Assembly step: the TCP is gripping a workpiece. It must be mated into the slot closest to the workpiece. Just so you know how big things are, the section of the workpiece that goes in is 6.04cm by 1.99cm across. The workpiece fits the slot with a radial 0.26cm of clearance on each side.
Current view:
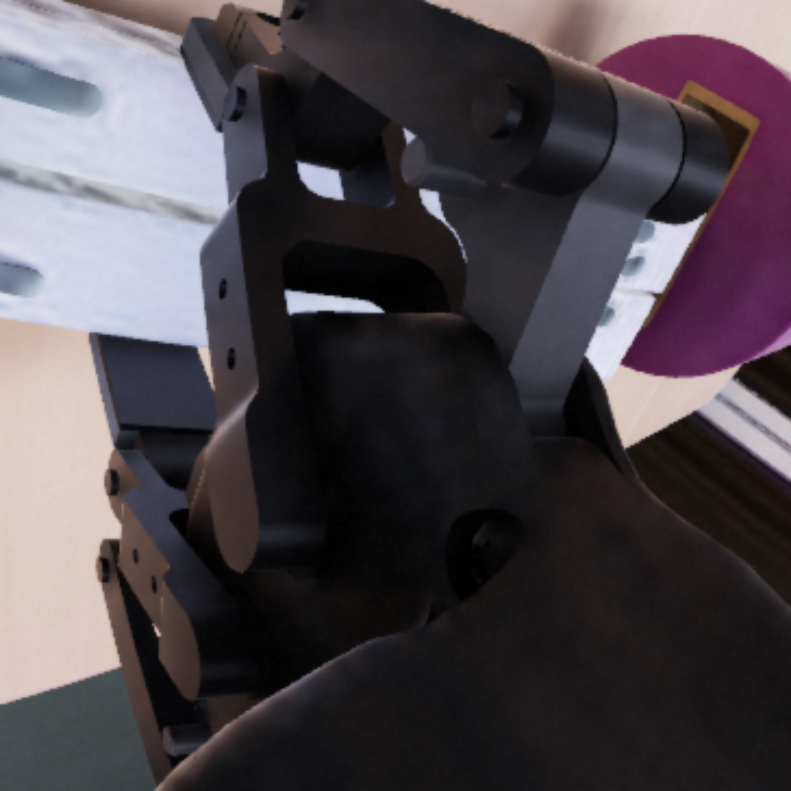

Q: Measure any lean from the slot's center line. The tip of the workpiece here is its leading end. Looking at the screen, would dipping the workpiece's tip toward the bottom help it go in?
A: No
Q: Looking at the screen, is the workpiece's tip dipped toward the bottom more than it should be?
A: Yes
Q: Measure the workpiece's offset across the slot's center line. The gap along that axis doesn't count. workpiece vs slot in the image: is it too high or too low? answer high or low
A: low
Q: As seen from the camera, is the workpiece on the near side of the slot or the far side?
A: far
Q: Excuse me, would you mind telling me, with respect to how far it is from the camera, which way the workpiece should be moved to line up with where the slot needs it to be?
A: Nearer the camera
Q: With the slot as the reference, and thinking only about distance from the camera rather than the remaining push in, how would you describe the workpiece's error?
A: Further from the camera than the target
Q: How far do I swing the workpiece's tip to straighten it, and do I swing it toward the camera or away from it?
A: 13.2°, away from the camera
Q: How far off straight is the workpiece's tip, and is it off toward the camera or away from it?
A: 13.2°, toward the camera
